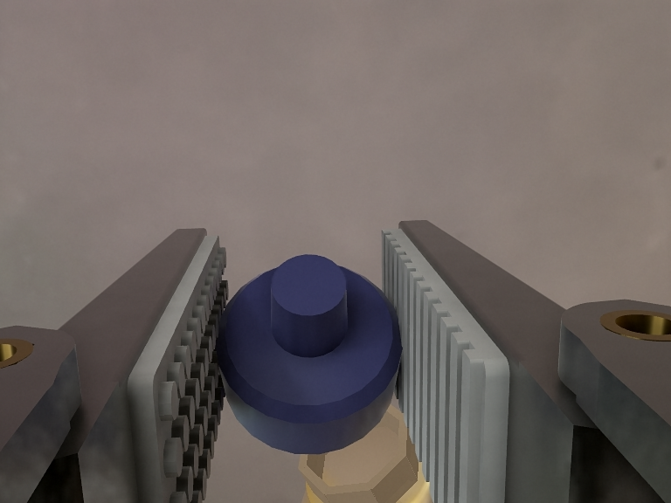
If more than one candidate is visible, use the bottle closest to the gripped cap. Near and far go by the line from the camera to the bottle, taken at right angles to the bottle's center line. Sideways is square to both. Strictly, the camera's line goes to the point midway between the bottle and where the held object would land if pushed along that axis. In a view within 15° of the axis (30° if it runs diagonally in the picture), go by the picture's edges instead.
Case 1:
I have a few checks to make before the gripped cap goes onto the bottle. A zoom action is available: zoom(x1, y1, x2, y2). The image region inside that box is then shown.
zoom(70, 113, 460, 503)
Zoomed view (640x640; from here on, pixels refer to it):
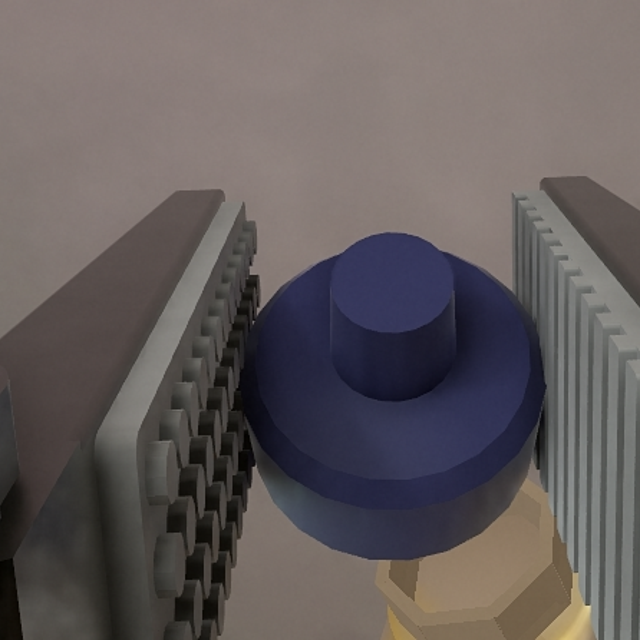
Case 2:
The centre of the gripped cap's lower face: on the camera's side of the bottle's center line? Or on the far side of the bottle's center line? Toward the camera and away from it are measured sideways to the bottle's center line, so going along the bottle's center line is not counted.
camera's side
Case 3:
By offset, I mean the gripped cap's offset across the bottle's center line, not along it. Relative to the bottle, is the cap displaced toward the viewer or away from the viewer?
Toward the viewer
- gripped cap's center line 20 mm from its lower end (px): [392, 296]
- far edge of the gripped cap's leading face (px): [349, 313]
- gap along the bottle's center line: 20 mm
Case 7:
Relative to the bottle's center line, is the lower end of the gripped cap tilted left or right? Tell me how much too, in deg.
left, 13°
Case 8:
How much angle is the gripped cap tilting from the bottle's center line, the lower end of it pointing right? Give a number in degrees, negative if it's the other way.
-13
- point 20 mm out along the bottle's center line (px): [393, 407]
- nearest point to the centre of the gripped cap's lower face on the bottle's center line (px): [392, 404]
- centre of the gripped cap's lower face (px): [394, 424]
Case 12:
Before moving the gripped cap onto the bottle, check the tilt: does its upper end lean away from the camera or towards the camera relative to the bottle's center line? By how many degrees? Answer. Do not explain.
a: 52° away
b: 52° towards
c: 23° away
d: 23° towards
d
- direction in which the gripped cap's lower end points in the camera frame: [-0.02, 0.62, 0.79]
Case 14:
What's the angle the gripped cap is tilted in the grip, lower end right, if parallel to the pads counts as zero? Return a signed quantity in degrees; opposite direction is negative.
0
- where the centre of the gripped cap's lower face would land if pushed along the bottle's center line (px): [468, 560]
